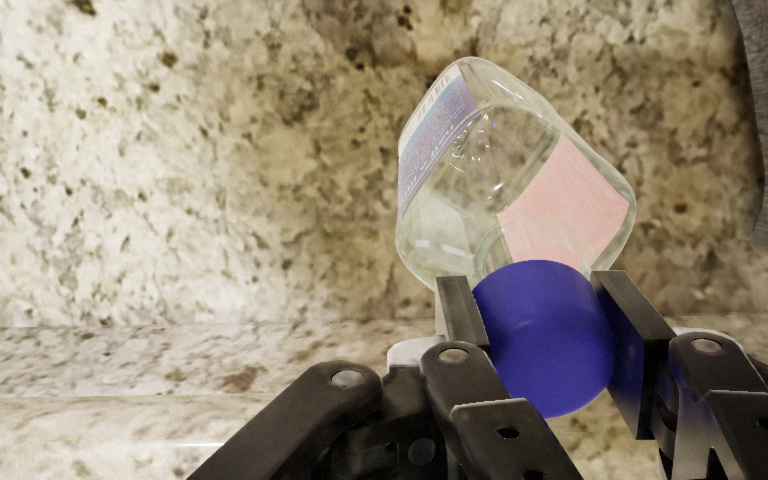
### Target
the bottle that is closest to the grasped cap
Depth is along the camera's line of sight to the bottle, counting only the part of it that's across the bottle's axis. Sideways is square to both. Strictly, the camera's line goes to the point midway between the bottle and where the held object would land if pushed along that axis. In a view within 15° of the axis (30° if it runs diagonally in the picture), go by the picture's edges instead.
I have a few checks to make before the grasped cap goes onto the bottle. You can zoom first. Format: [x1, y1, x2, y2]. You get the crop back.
[380, 190, 650, 460]
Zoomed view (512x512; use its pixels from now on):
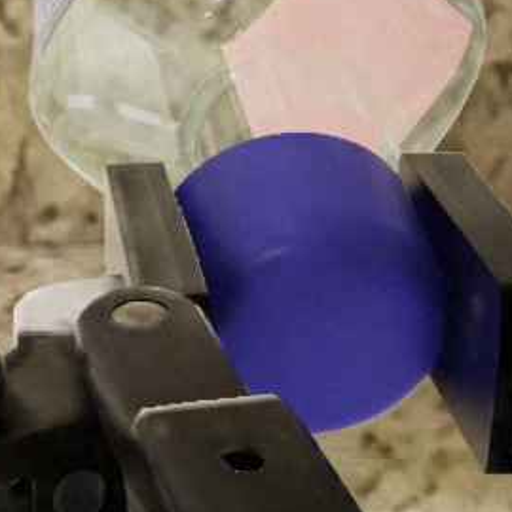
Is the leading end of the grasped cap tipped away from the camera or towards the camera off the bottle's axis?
Towards
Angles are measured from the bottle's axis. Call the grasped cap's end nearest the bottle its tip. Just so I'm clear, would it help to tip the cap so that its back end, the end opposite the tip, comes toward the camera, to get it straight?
Yes
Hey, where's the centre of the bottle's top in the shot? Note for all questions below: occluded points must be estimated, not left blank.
[308, 197]
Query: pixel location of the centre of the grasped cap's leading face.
[283, 238]
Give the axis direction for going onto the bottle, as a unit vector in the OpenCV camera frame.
[0.03, -0.36, 0.93]
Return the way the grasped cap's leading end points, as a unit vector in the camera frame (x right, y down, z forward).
[-0.02, -0.52, 0.85]
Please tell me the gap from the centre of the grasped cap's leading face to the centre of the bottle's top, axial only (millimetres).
8.7 mm
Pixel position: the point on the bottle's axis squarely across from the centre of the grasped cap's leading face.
[321, 228]
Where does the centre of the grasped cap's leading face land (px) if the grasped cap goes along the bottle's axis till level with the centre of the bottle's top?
[272, 207]
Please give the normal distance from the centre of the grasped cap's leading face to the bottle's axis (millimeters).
4.6 mm
